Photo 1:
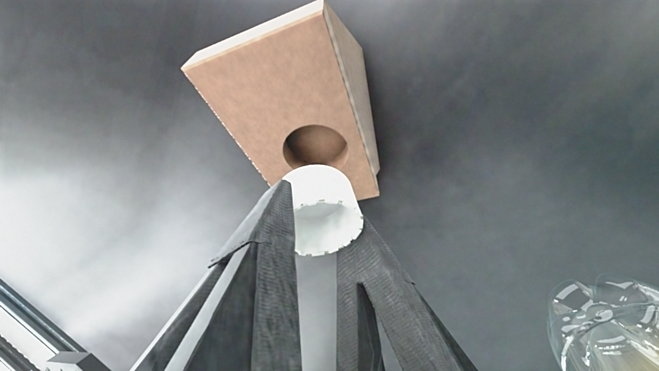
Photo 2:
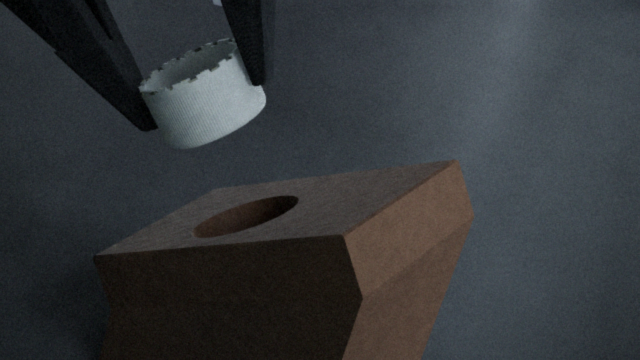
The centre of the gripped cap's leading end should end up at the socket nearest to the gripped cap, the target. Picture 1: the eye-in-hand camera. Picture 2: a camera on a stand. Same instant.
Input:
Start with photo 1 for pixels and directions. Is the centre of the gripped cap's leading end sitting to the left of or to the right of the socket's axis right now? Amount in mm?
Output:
0 mm
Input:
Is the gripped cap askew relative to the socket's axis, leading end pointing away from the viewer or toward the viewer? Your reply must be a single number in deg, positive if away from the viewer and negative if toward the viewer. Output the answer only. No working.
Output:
4
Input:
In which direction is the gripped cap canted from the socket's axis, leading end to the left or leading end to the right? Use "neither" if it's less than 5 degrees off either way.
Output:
Left
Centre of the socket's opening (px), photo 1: [315, 153]
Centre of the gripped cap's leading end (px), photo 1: [313, 193]
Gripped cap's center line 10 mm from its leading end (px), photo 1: [316, 212]
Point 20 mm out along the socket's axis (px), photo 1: [314, 183]
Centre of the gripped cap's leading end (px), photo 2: [218, 123]
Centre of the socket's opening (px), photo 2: [245, 216]
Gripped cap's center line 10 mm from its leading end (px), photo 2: [202, 91]
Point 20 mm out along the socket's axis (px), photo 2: [222, 148]
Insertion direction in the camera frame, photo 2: [0.29, 0.93, 0.21]
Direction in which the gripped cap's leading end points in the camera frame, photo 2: [0.40, 0.85, 0.34]
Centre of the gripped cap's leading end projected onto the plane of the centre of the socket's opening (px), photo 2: [248, 216]
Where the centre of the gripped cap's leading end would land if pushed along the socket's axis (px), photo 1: [315, 149]
